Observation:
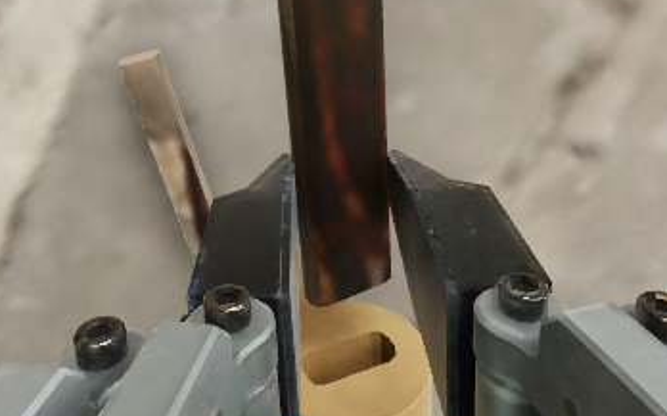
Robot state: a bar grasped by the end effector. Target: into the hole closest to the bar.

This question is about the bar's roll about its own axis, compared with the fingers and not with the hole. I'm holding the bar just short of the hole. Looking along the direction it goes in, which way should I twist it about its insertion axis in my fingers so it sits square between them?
Clockwise
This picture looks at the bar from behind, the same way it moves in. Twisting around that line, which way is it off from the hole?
Counterclockwise.
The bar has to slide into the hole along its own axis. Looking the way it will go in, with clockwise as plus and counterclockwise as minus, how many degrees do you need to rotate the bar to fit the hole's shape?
+6°
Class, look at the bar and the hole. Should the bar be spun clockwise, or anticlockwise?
clockwise
